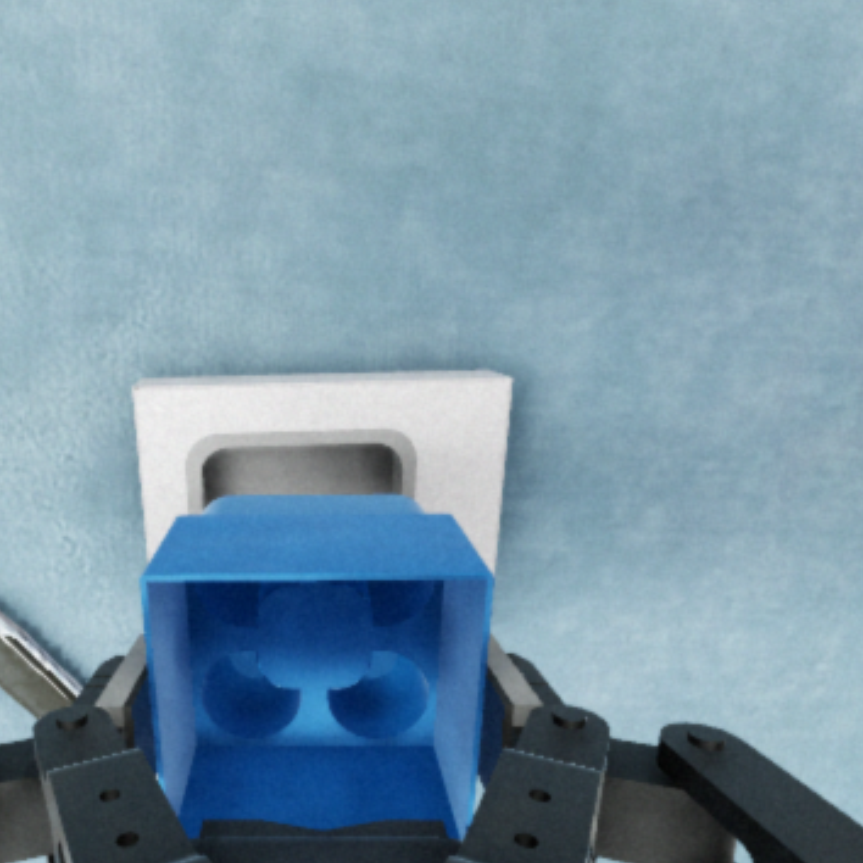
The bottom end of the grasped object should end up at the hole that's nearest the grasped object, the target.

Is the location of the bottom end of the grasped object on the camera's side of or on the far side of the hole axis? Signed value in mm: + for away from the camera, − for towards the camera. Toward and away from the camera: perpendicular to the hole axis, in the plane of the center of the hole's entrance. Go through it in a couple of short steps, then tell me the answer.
Leading end at (313, 600), hole at (303, 541)
Gap along the axis ≈ 30.8 mm
Pushed straight in, it lands at (302, 557)
Its miss has a component of 15.2 px away from the camera
Scale that way ≈ 2.99 px/mm
Offset = 15.2 / 2.99 = 5.1 mm
Final answer: 5.1

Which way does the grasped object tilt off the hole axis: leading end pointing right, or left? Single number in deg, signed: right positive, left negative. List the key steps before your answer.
Leading end at (313, 600)
50 mm back along its center line: (315, 704)
If it were straight, that would be at (340, 707)
The difference has a component of 23.6 px left
At about 5.01 px/mm, that's 23.6 / 5.01 = 4.7 mm
Its back end leans asin(4.7 / 50) = 5° that way, so its leading end points right
Final answer: 5

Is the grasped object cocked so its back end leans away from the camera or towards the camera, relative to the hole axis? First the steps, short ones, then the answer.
If it were straight, the grasped object would be seen about 26° from end-on
It's seen about 25° from end-on
Its back end leans 26 - 25 = 1° towards the camera, so its leading end points away from the camera
Final answer: Towards

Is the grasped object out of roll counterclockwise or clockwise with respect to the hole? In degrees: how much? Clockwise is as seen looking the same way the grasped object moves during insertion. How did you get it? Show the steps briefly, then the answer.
Across its leading end, its midline runs from (204, 600) to (423, 599)
Matched to the hole, that would run from (204, 600) to (423, 599)
So it's rolled about 0°
Final answer: 0 degrees

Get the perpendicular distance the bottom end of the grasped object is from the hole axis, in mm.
5.3 mm
